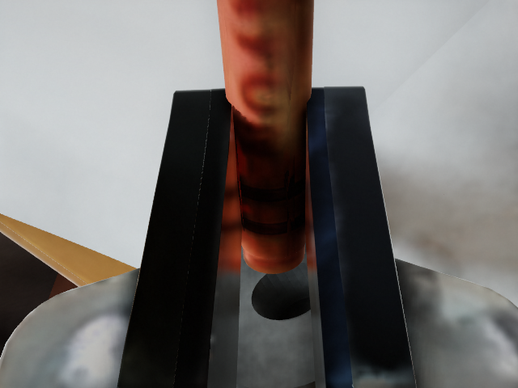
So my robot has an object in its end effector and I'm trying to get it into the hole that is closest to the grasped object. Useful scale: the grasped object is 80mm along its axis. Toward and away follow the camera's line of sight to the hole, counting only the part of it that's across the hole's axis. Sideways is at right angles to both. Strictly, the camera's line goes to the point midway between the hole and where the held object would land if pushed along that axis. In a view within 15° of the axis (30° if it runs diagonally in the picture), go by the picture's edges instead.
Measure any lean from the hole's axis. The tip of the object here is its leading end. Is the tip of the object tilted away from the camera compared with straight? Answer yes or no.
yes

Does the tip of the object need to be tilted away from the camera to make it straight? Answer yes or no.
no

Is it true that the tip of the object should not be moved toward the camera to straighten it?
No

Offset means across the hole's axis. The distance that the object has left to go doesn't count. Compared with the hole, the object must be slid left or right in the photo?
Left

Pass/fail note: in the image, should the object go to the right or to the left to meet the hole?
To the left

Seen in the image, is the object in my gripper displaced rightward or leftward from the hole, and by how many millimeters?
Rightward, 1 mm

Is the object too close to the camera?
No.

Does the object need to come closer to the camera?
Yes.

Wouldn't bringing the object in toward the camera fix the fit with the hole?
Yes

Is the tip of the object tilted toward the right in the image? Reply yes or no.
no

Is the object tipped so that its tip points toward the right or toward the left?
Its tip points toward the left.

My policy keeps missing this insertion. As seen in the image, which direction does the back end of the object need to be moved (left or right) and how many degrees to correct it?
Left, 18.5 degrees
